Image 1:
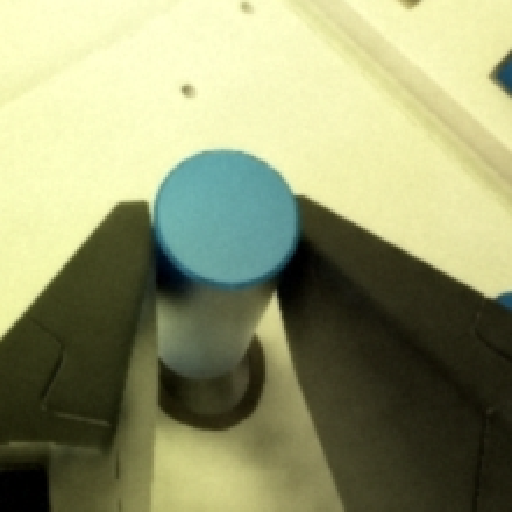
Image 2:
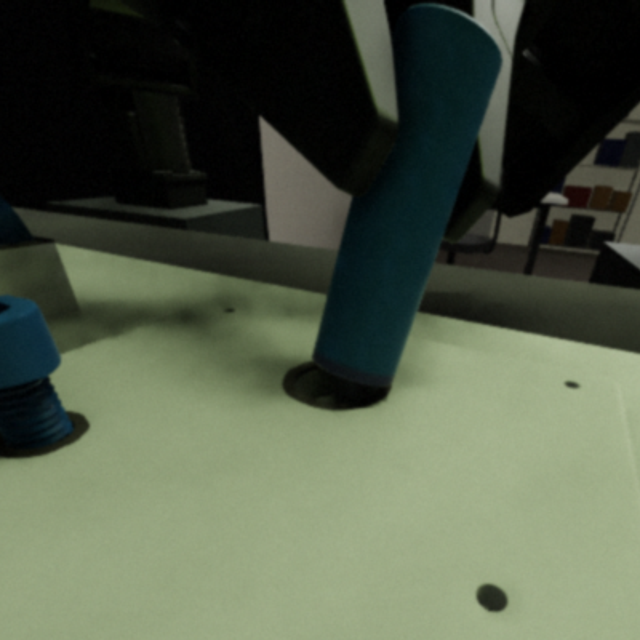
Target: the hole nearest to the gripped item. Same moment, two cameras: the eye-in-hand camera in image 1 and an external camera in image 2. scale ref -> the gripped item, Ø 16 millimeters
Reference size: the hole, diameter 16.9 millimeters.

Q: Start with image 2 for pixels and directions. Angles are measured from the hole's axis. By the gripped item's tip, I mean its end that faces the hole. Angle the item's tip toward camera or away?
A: away
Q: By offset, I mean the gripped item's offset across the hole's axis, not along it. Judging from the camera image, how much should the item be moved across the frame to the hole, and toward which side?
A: 2.9 mm toward the left
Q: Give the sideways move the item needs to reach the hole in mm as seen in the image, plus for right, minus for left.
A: -2.9 mm
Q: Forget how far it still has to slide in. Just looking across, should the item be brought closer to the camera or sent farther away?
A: farther away
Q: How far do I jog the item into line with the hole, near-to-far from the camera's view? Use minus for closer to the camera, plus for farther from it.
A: +2.7 mm
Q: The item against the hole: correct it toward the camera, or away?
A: away
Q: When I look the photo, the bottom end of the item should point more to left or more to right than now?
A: right
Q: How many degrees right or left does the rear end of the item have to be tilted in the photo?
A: 15° left.
